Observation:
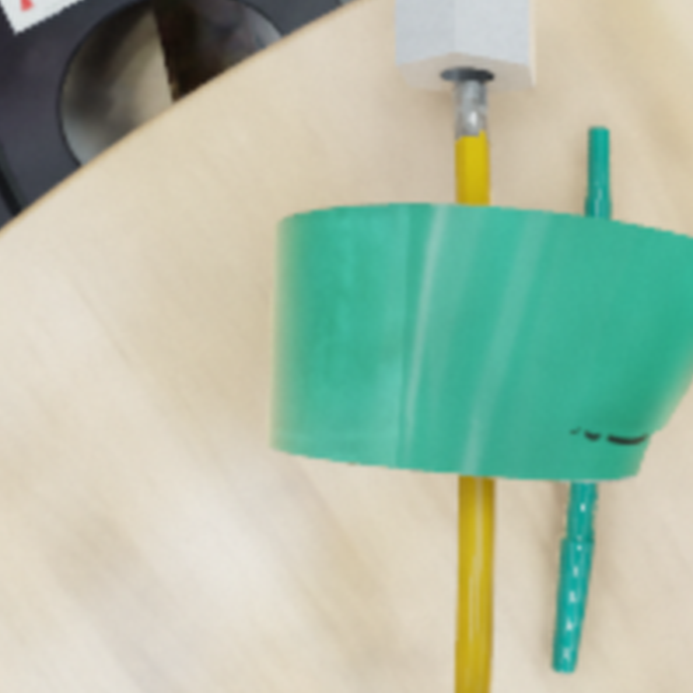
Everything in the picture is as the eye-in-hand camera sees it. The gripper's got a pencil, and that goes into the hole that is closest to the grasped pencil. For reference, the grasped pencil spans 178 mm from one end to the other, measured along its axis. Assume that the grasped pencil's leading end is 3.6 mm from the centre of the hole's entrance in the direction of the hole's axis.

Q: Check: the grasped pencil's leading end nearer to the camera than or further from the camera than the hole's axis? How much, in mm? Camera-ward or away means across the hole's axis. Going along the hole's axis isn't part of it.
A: Unclear from this view: somewhere between 7.0 mm nearer and 4.0 mm further. I'd look again from closer, or from another side.

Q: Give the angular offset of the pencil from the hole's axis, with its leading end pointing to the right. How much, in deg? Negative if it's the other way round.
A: -3

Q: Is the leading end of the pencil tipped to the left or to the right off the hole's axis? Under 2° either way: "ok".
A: Left

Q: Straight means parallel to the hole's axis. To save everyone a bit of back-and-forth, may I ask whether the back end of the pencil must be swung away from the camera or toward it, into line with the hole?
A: Away

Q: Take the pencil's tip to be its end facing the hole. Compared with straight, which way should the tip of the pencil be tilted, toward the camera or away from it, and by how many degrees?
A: Toward the camera, 17°

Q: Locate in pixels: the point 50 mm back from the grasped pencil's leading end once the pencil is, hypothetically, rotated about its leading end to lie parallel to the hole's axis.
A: (464, 302)

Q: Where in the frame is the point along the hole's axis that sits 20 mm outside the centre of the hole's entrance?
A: (465, 157)

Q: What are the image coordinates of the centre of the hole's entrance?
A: (466, 75)

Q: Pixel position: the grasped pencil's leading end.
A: (470, 89)

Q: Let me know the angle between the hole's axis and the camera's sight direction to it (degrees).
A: 71°

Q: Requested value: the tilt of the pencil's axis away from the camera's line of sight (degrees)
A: 56°

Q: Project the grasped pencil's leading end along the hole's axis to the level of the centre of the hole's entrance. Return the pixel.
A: (470, 75)

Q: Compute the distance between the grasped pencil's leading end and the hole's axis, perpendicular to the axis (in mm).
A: 0.8 mm
